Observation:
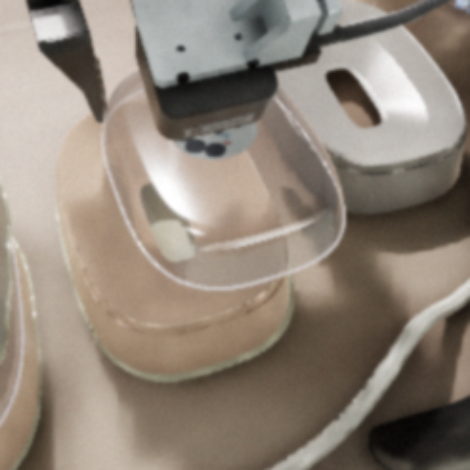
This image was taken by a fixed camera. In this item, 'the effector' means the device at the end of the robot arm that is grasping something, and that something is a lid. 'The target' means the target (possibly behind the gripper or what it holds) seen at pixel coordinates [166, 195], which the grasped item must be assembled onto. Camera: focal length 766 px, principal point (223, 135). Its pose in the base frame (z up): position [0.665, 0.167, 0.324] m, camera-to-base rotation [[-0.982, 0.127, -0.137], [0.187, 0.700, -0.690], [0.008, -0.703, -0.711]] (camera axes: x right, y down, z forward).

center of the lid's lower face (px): (216, 167)
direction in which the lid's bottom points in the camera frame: [0.03, 0.75, 0.66]
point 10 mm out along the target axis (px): (165, 180)
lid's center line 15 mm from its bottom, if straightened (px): (216, 144)

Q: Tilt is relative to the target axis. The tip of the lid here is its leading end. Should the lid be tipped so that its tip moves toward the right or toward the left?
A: Its tip should move toward the left.

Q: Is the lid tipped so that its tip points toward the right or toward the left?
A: Its tip points toward the right.

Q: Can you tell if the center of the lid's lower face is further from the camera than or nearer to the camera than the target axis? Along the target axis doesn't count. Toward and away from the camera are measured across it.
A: further

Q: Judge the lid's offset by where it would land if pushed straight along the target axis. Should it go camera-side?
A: Yes.

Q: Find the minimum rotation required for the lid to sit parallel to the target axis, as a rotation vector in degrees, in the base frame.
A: [-4, -2, 0]

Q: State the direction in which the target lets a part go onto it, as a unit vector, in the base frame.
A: [0.00, 0.00, -1.00]

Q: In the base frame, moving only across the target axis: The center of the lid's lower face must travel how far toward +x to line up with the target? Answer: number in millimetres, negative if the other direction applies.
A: +24.1

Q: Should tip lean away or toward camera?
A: away
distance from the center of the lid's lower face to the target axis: 24.5 mm
